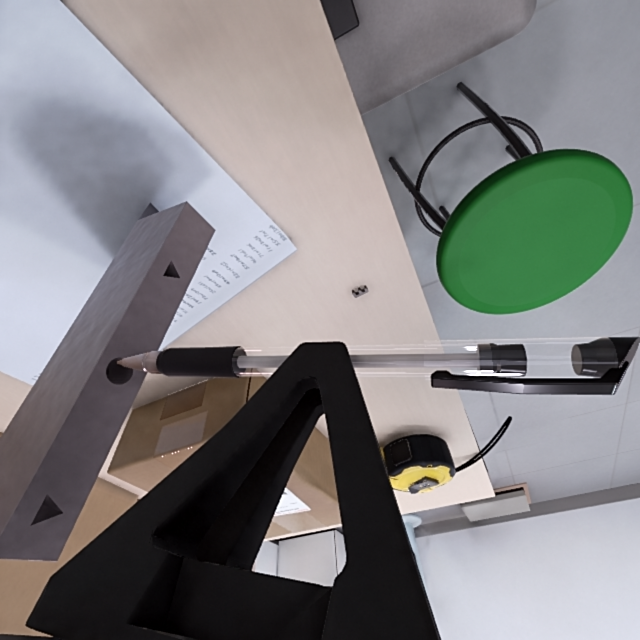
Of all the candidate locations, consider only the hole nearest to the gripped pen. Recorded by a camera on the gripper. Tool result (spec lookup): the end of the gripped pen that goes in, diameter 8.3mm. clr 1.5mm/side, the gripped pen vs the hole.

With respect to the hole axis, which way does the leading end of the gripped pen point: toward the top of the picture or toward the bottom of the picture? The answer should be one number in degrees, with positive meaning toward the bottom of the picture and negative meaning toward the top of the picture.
-1

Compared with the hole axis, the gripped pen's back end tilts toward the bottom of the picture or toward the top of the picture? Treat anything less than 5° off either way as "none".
none

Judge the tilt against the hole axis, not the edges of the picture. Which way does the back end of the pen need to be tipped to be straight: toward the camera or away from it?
The back end needs to be tipped toward the camera.

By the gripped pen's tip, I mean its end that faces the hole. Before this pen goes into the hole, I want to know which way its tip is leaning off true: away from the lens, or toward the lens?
Toward the lens

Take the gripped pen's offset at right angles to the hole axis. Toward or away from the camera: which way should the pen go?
Away from the camera

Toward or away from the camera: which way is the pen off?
Toward the camera

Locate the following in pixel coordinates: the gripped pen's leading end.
[117, 362]

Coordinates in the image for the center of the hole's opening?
[120, 370]

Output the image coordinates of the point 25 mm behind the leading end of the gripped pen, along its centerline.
[171, 362]

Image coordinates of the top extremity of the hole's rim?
[120, 357]

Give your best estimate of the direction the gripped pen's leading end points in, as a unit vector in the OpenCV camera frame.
[-0.95, 0.04, 0.31]

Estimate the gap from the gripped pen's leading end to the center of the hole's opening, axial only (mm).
11

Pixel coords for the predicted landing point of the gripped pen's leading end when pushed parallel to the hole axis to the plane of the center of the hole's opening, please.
[102, 363]
